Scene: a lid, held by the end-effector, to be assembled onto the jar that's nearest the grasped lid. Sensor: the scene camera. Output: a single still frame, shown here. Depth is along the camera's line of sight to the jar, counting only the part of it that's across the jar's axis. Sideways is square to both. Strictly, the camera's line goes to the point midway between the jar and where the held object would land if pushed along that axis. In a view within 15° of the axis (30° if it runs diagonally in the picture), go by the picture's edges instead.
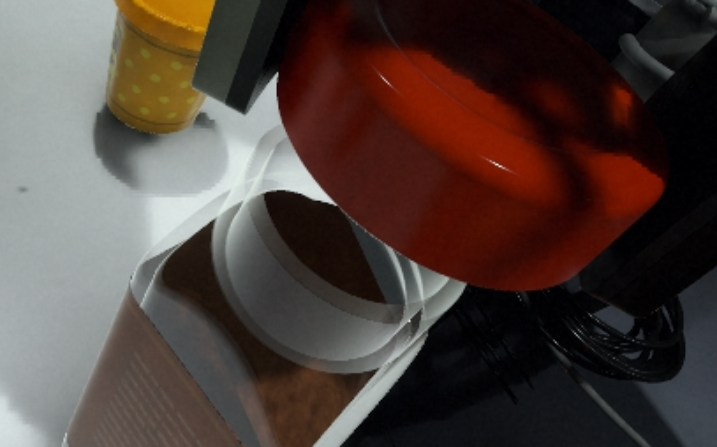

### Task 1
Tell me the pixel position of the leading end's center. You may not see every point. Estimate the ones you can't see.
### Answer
x=441, y=133

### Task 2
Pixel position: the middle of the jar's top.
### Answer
x=364, y=204

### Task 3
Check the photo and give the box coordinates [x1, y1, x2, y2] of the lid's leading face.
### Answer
[275, 27, 595, 292]

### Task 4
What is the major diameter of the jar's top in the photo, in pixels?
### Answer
255 px

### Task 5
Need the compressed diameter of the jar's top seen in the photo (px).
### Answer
170 px

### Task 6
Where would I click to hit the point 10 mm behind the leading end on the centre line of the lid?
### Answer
x=483, y=74

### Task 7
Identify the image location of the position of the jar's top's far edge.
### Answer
x=407, y=149

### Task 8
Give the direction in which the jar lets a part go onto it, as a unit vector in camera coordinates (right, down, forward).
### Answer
[-0.44, 0.72, 0.54]

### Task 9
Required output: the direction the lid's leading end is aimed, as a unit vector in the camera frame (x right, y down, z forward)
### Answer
[-0.39, 0.73, 0.56]

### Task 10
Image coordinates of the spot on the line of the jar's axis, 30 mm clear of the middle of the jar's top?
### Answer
x=474, y=55

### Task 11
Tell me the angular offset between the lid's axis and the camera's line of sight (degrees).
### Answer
57 degrees

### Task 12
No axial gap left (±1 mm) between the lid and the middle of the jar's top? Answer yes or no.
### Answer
No

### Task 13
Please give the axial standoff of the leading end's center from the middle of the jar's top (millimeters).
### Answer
20.2 mm

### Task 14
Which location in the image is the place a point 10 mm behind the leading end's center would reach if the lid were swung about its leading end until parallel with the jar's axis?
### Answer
x=486, y=75

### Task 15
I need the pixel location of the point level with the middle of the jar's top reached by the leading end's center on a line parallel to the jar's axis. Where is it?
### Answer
x=369, y=227

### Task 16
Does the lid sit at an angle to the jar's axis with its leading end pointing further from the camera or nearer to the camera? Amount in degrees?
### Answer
Further, 2 degrees

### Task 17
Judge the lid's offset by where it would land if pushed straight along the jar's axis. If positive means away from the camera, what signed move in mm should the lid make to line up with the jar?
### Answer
+3.4 mm

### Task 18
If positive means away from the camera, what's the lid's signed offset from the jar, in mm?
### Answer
-3.4 mm

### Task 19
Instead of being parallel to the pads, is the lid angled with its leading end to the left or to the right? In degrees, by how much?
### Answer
0 degrees

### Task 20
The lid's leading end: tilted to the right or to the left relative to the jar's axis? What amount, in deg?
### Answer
Right, 2 degrees

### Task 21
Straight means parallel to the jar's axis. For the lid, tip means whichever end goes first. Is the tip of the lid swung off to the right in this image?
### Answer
Yes.
